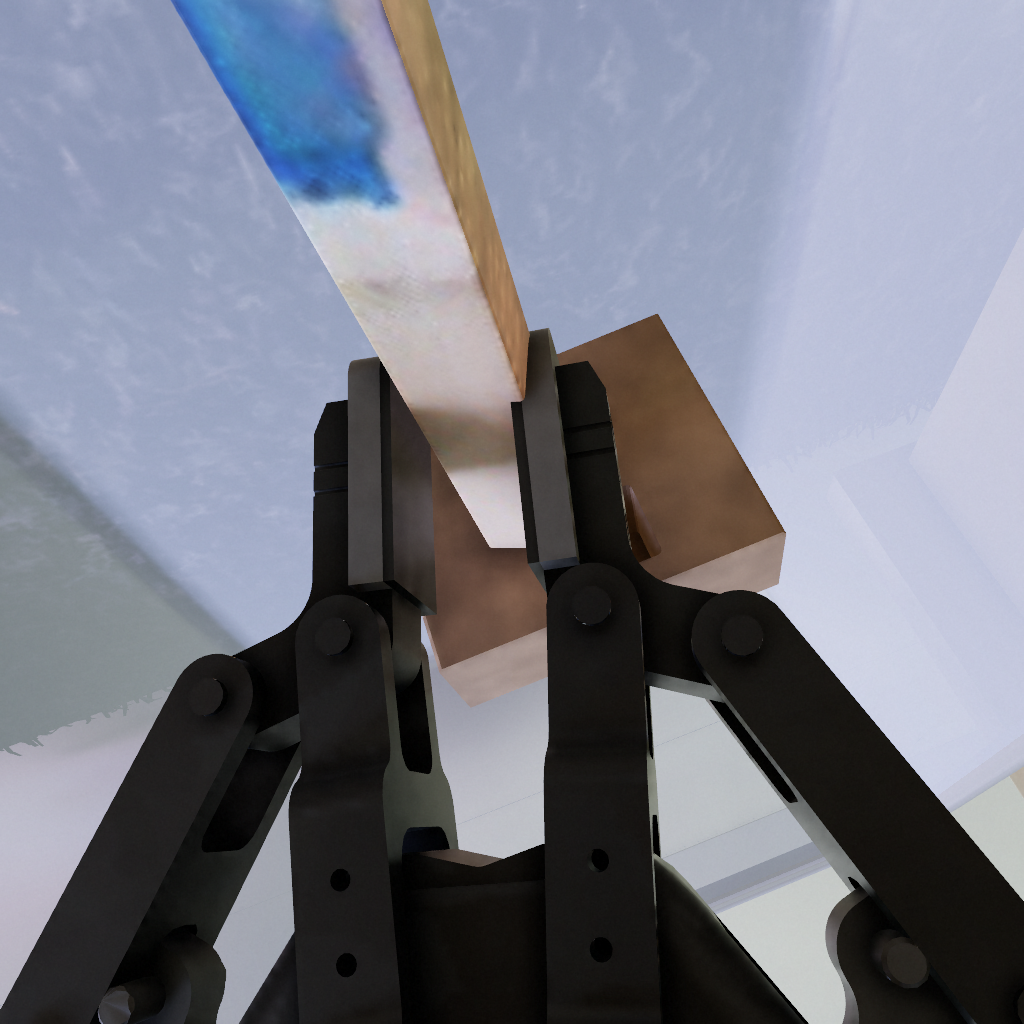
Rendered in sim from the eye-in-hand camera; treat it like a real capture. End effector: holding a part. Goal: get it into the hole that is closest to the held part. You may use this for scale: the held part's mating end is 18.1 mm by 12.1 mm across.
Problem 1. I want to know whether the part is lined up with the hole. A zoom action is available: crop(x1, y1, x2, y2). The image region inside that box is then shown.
crop(350, 290, 710, 650)
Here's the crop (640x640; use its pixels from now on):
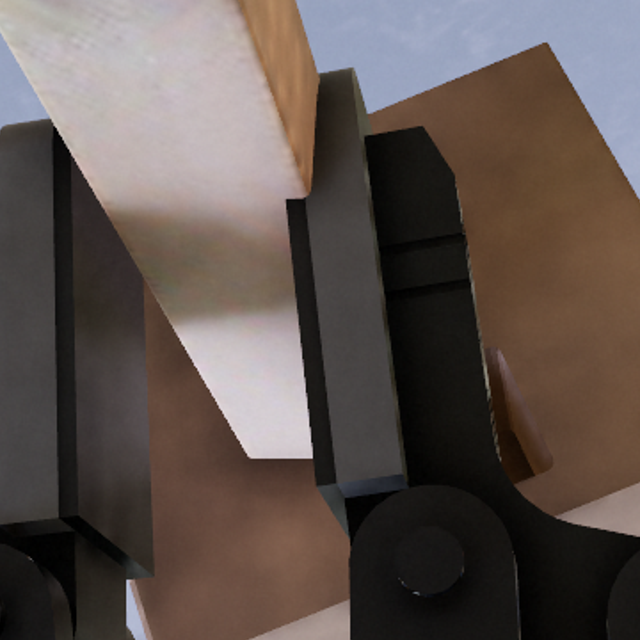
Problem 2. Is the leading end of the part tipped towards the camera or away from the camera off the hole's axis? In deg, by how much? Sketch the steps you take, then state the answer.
If it were straight, the part would be seen about 29° from end-on
It's seen about 26° from end-on
Its rear end leans 29 - 26 = 3° towards the camera, so its leading end points away from the camera
Final answer: Away, 3 deg
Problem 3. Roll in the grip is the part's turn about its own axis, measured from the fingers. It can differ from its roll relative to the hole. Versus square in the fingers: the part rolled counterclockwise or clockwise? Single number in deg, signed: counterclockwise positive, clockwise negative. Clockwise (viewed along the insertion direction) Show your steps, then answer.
Across its leading end, its midline runs from (252, 413) to (406, 412)
Square in the fingers, that would run from (252, 423) to (406, 402)
So it's rolled about 8° clockwise
Final answer: -8
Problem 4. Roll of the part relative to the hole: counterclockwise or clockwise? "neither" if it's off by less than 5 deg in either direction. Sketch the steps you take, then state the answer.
Across its leading end, its midline runs from (252, 413) to (406, 412)
Matched to the hole, that would run from (256, 442) to (401, 383)
So it's rolled about 24° clockwise
Final answer: Clockwise
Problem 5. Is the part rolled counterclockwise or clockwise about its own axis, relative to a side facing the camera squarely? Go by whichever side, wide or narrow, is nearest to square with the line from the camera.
Clockwise
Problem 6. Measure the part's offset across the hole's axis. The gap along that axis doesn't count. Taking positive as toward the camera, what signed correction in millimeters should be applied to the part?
+6.1 mm
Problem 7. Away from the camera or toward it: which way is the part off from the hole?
away
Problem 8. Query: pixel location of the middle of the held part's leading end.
(328, 412)
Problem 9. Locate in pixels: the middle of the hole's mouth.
(431, 442)
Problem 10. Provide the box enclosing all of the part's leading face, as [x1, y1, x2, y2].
[248, 365, 408, 461]
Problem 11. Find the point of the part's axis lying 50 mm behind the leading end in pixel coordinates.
(229, 175)
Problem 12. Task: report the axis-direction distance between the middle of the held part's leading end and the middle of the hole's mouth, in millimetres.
3.4 mm
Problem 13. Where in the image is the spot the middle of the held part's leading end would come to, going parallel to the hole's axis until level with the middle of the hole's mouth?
(333, 425)
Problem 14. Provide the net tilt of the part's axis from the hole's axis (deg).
3 deg
